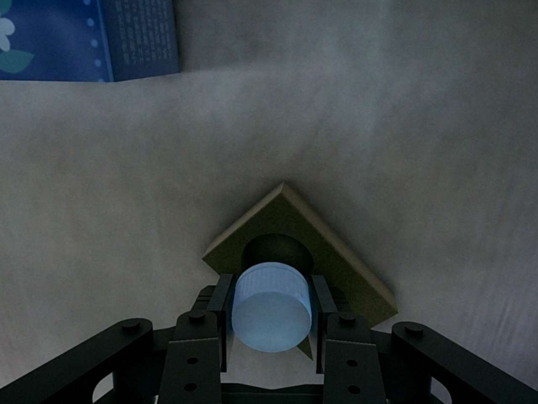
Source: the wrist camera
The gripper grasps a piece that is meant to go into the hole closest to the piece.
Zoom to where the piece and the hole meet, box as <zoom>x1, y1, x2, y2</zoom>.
<zoom>190, 180, 370, 360</zoom>
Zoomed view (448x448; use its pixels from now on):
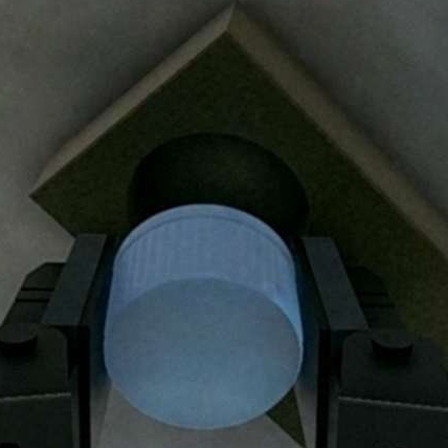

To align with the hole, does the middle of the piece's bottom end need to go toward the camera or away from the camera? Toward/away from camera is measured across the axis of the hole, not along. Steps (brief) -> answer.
Leading end at (203, 281), hole at (216, 213)
Gap along the axis ≈ 12.1 mm
Pushed straight in, it lands at (214, 238)
Its miss has a component of 24.2 px away from the camera
Scale that way ≈ 4.65 px/mm
Offset = 24.2 / 4.65 = 5.2 mm
So: Toward

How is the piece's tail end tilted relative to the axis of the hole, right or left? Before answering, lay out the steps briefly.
Leading end at (203, 281)
10 mm back along its center line: (203, 321)
If it were straight, that would be at (194, 321)
The difference has a component of 9.0 px right
At about 6.4 px/mm, that's 9.0 / 6.4 = 1.4 mm
Its tail end leans asin(1.4 / 10) = 8° that way, so its leading end points left
So: Right

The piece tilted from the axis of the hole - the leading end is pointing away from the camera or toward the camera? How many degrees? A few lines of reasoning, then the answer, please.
Leading end at (203, 281)
10 mm back along its center line: (203, 321)
If it were straight, that would be at (194, 321)
The difference has a component of 1.4 px toward the camera
At about 4.98 px/mm, that's 1.4 / 4.98 = 0.3 mm
Its tail end leans asin(0.3 / 10) = 2° that way, so its leading end points away from the camera
So: Away, 2°
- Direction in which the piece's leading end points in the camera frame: [0.01, -0.41, 0.91]
